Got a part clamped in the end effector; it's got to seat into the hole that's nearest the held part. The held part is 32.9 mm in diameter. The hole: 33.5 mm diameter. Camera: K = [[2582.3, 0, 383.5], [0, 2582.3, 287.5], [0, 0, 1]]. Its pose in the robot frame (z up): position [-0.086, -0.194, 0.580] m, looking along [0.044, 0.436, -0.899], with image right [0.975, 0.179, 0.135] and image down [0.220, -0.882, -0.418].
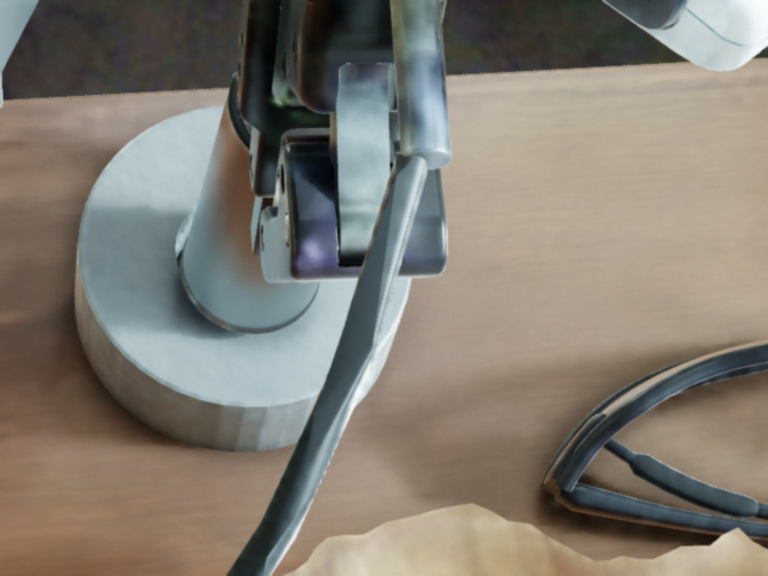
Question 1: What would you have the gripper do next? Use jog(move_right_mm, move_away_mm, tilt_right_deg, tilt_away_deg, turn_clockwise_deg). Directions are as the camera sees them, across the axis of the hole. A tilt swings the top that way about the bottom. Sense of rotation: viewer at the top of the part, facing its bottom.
jog(-1.7, 6.9, -3, -1, 0)
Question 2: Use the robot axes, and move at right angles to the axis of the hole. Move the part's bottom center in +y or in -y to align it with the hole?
+y
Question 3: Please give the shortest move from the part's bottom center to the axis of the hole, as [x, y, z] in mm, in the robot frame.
[-1.9, 6.9, 0.0]
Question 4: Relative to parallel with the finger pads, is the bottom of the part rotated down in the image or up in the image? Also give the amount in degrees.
down, 1°
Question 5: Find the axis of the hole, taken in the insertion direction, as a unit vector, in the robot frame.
[0.00, 0.00, -1.00]
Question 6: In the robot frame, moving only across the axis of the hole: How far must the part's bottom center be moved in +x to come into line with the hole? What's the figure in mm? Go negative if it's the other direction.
-1.9
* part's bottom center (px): [250, 270]
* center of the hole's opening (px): [246, 250]
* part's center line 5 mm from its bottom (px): [253, 261]
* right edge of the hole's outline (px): [316, 264]
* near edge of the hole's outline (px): [233, 313]
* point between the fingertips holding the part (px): [293, 165]
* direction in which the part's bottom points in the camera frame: [-0.19, 0.42, 0.89]
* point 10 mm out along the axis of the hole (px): [250, 232]
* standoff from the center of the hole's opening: 4.3 mm
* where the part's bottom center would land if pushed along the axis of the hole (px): [248, 278]
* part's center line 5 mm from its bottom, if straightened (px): [252, 261]
